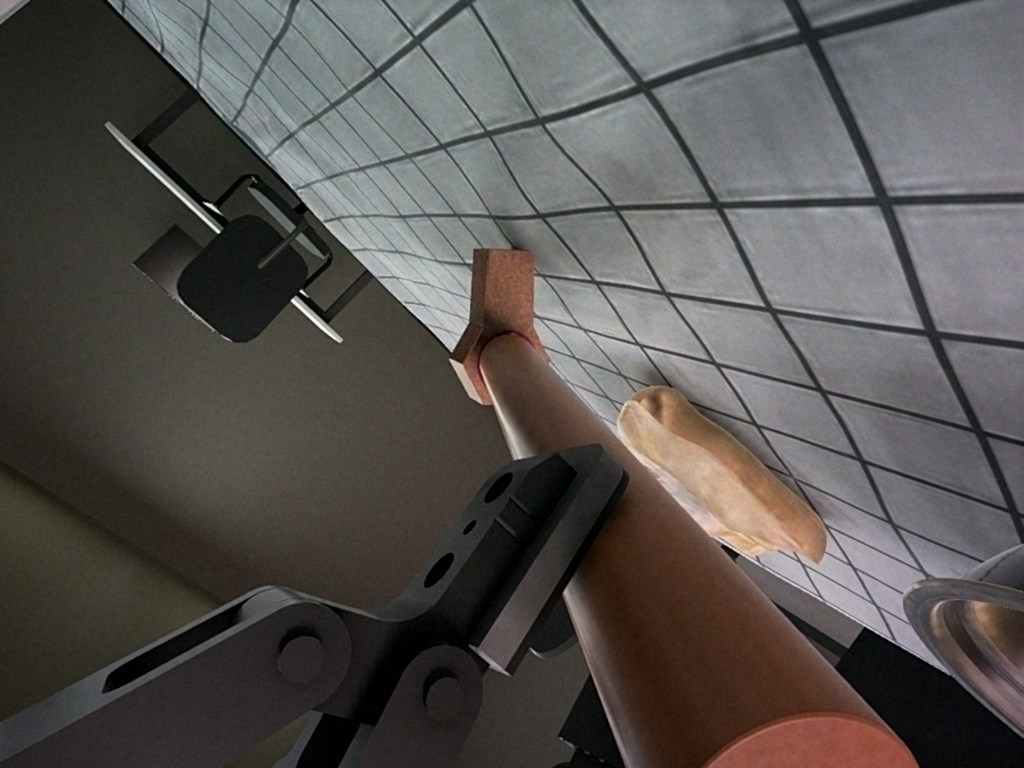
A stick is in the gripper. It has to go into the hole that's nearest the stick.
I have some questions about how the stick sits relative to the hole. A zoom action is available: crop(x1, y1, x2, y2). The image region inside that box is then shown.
crop(420, 240, 660, 480)
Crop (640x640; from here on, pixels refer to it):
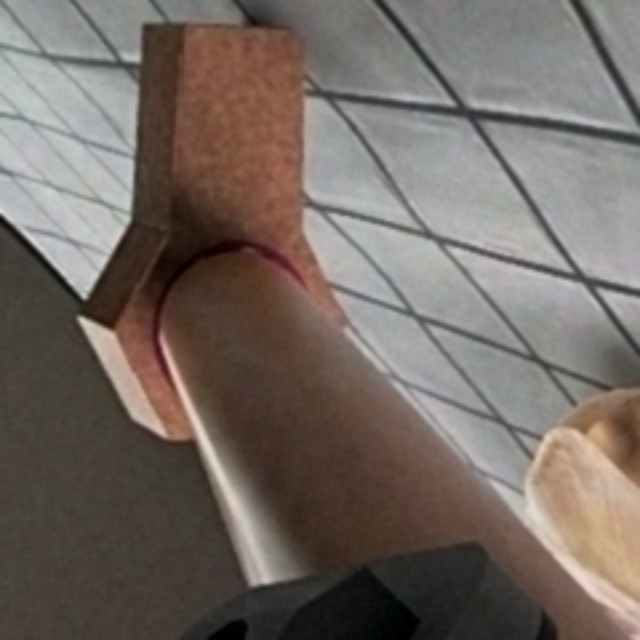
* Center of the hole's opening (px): (234, 328)
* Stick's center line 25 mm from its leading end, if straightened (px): (300, 352)
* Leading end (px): (235, 327)
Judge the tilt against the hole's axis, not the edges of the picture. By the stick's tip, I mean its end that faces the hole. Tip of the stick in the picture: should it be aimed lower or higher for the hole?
lower
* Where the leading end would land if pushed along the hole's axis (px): (218, 320)
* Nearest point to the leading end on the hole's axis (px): (251, 335)
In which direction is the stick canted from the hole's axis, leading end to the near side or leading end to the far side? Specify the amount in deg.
16 deg to the far side
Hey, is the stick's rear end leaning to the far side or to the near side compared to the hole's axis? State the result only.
Near side
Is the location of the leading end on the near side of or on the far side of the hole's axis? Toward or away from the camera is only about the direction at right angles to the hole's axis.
Near side
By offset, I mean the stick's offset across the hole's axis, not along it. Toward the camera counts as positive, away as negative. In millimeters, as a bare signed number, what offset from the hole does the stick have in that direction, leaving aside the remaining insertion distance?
3.4
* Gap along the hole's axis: 7.3 mm
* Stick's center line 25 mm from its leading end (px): (253, 356)
